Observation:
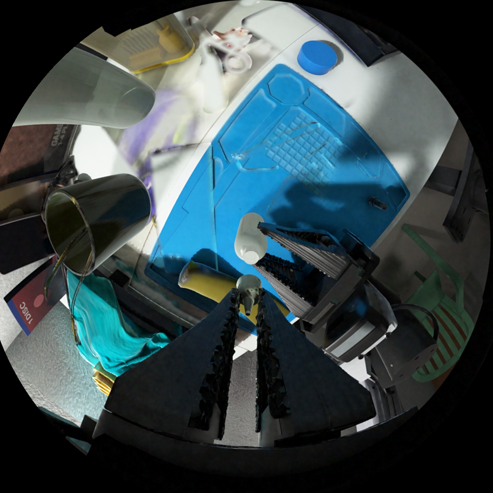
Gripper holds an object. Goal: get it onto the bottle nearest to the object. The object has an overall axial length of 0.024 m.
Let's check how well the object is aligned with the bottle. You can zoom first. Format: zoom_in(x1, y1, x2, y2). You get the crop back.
zoom_in(210, 230, 310, 330)
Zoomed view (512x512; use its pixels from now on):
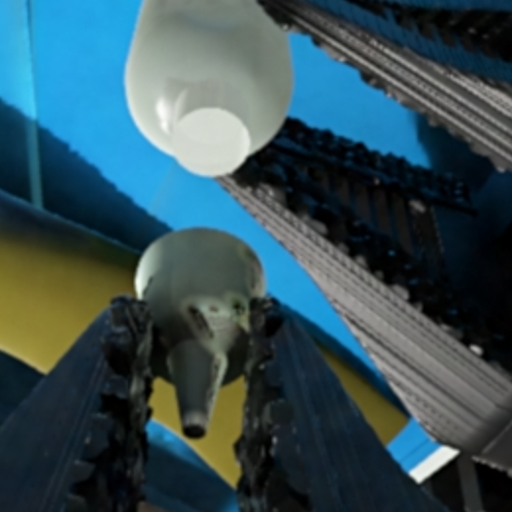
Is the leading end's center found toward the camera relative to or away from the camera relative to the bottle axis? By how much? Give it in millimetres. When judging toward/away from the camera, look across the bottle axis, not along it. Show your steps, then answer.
Leading end at [201, 278], bottle at [210, 143]
Gap along the axis ≈ 26.8 mm
Pushed straight on, it lands at [207, 160]
Its miss has a component of 17.9 px away from the camera
Scale that way ≈ 6.22 px/mm
Offset = 17.9 / 6.22 = 2.9 mm
=> Away, 2.9 mm
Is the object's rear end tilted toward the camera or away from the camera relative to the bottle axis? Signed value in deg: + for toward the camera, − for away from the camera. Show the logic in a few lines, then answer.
Leading end at [201, 278]
20 mm back along its center line: [194, 403]
If it were straight, that would be at [195, 401]
The difference has a component of 2.3 px away from the camera
At about 7.01 px/mm, that's 2.3 / 7.01 = 0.3 mm
Its rear end leans asin(0.3 / 20) = 1° that way, so its leading end points toward the camera
=> -1
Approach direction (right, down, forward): [0.04, -0.44, 0.90]
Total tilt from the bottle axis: 1°
